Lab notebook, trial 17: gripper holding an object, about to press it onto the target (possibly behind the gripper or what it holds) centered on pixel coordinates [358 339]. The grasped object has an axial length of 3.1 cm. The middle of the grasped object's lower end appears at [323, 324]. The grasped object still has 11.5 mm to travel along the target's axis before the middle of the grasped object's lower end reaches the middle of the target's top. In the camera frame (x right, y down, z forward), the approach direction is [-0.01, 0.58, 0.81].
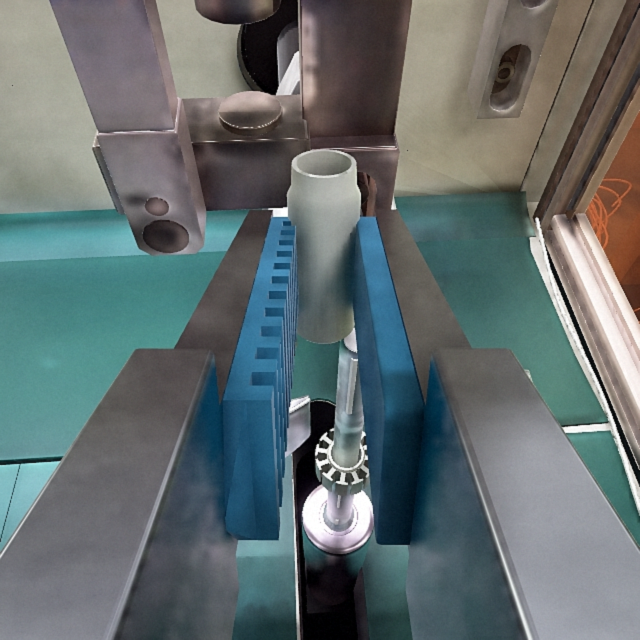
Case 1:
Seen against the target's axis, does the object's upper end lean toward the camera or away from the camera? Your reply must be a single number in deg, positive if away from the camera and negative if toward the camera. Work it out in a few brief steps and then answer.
If it were straight, the object would be seen about 35° from end-on
It's seen about 49° from end-on
Its upper end leans 49 - 35 = 14° away from the camera, so its bottom points toward the camera
Answer: 14

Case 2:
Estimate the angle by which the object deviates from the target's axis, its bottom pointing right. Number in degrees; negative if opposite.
2

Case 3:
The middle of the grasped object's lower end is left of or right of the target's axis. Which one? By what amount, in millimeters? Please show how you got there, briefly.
Bottom at [323, 324], target at [358, 339]
Gap along the axis ≈ 11.5 mm
Pushed straight on, it lands at [322, 358]
Its miss has a component of 34.4 px left
Scale that way ≈ 5.08 px/mm
Offset = 34.4 / 5.08 = 6.8 mm
Answer: Left, 6.8 mm

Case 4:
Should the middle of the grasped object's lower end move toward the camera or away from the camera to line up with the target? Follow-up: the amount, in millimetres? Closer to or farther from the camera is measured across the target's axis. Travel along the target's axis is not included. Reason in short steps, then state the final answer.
Bottom at [323, 324], target at [358, 339]
Gap along the axis ≈ 11.5 mm
Pushed straight on, it lands at [322, 358]
Its miss has a component of 21.5 px toward the camera
Scale that way ≈ 4.28 px/mm
Offset = 21.5 / 4.28 = 5.0 mm
Answer: Away, 5.0 mm
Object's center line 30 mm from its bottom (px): [323, 166]
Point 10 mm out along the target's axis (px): [362, 309]
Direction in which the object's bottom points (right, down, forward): [0.00, 0.76, 0.65]
